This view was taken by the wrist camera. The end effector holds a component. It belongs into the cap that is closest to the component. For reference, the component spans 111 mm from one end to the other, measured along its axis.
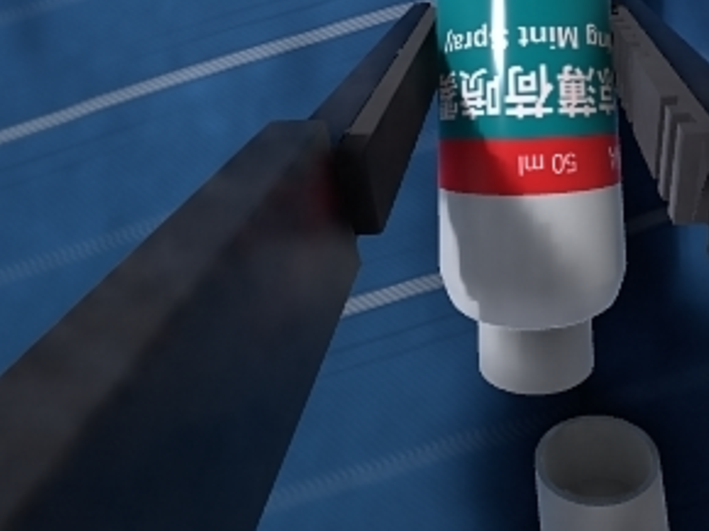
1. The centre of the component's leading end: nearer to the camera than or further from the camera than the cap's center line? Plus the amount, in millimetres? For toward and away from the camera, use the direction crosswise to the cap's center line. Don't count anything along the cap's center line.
nearer, 12.3 mm
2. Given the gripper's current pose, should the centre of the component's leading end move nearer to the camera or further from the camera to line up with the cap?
further
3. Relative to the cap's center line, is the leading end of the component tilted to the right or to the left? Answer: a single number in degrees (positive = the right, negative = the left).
-4
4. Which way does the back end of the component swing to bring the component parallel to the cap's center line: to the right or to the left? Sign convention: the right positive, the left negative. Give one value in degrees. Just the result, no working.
-4
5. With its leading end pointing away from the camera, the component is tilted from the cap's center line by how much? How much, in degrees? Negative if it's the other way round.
1
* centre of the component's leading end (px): (536, 360)
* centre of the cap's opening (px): (595, 454)
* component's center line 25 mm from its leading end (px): (530, 216)
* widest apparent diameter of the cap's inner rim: 110 px
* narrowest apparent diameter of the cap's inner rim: 79 px
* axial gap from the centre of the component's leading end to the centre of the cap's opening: 23.9 mm
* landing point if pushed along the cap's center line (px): (550, 510)
